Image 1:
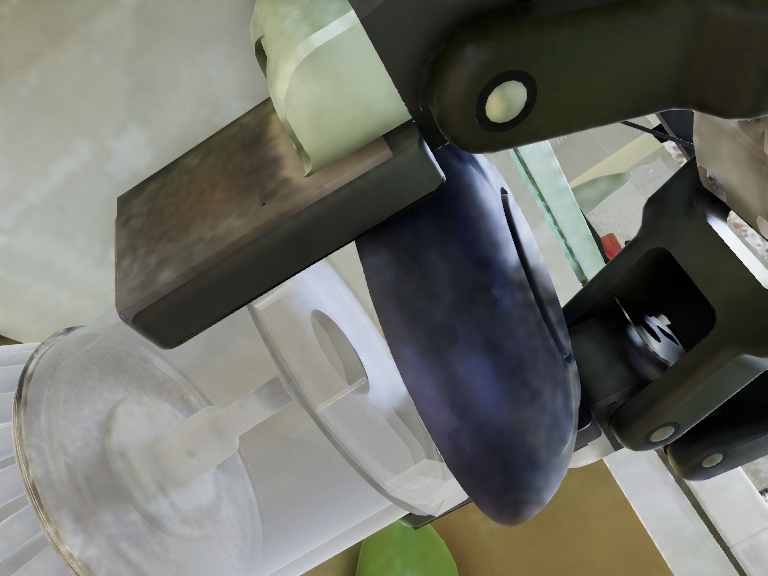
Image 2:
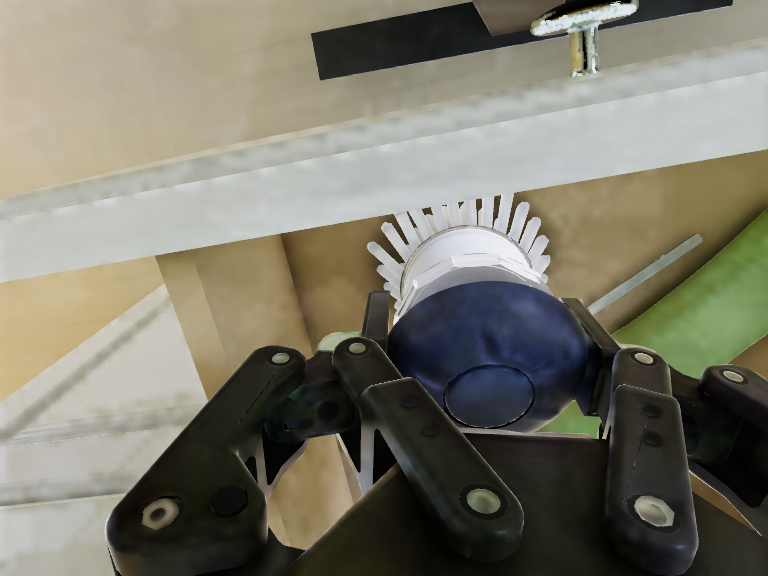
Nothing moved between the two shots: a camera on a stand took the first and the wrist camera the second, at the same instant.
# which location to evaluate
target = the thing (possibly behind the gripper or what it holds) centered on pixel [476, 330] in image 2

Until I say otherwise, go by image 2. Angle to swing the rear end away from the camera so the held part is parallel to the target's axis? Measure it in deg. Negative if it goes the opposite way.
-14
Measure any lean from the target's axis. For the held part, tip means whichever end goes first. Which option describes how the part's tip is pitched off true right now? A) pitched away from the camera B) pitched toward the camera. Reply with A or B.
B
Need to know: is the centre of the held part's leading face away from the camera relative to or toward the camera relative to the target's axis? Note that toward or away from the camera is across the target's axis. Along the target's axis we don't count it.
Away
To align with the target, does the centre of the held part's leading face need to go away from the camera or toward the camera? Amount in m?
Toward, 0.0034 m
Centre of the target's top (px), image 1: [344, 349]
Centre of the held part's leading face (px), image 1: [441, 309]
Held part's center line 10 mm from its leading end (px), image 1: [510, 284]
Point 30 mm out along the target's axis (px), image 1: [521, 233]
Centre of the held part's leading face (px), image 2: [481, 363]
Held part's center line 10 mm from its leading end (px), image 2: [486, 388]
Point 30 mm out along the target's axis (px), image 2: [487, 379]
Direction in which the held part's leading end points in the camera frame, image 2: [0.02, -0.57, 0.82]
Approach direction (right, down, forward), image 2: [0.08, -0.35, 0.93]
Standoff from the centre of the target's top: 0.0153 m
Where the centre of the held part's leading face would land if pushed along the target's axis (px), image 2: [476, 339]
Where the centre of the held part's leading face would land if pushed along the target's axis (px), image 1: [351, 367]
